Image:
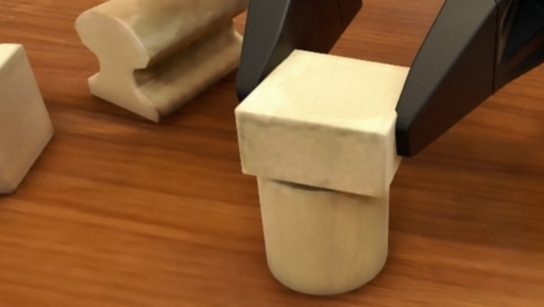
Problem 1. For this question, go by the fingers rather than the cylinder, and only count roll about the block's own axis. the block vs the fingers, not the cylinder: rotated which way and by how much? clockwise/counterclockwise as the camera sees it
counterclockwise, 5°
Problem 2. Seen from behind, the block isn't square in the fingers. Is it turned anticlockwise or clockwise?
anticlockwise
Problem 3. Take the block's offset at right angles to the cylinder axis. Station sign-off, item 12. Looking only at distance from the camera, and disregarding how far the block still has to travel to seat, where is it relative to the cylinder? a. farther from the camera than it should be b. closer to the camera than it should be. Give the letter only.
b
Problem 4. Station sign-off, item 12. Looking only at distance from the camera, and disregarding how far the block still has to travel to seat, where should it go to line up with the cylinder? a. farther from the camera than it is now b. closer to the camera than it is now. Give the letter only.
a
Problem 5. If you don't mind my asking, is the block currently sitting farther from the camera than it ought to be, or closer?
closer
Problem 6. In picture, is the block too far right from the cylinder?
Yes
